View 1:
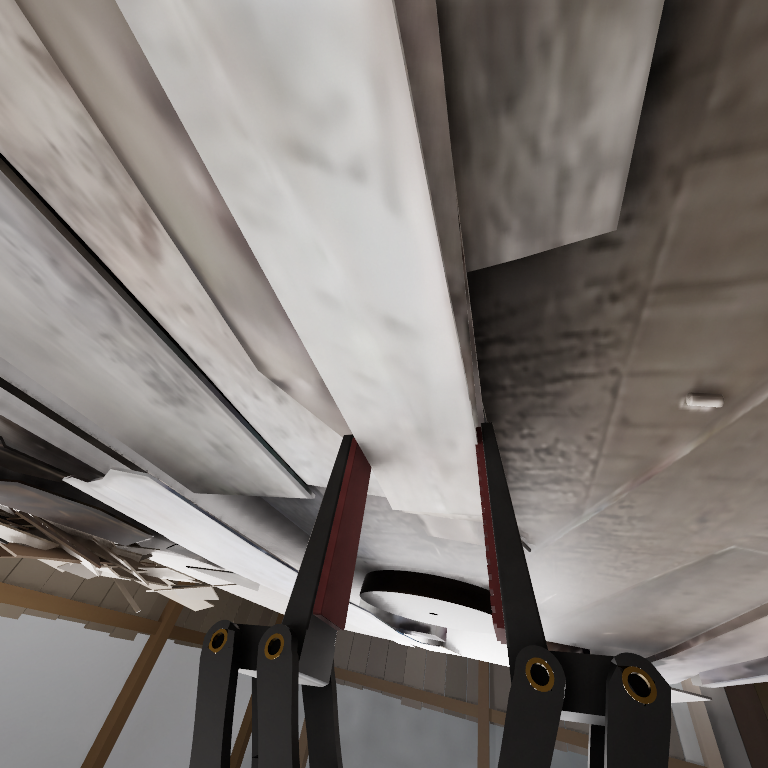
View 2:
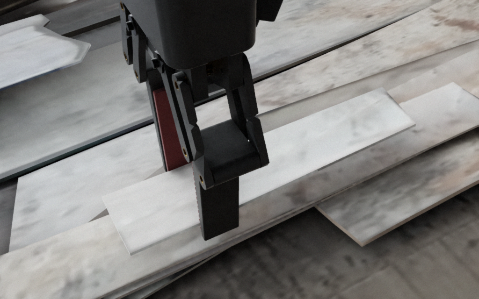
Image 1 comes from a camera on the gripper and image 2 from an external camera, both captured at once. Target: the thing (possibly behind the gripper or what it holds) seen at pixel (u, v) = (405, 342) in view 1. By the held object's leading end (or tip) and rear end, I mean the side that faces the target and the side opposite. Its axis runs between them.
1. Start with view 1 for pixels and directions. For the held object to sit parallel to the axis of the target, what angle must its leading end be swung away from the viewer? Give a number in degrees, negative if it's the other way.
-1
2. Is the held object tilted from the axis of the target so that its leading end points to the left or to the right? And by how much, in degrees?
1° right
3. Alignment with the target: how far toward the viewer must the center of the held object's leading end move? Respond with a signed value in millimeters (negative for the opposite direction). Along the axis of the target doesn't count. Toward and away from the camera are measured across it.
-10
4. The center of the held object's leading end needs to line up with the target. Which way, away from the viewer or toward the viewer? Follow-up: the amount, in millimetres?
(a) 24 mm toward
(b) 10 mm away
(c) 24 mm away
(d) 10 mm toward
b
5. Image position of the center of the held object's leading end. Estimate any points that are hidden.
(384, 360)
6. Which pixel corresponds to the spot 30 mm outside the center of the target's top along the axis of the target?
(392, 399)
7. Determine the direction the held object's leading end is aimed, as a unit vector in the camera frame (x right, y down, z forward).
[0.21, -0.72, 0.66]
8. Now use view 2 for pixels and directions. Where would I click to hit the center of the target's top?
(264, 190)
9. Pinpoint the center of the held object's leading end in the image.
(275, 159)
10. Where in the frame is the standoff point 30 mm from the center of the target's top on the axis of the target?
(259, 158)
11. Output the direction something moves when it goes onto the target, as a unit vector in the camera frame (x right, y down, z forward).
[0.13, 0.74, 0.66]
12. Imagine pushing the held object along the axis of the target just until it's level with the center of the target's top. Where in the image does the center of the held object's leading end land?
(278, 182)
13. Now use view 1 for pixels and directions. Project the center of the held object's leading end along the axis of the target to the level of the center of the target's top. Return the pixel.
(395, 320)
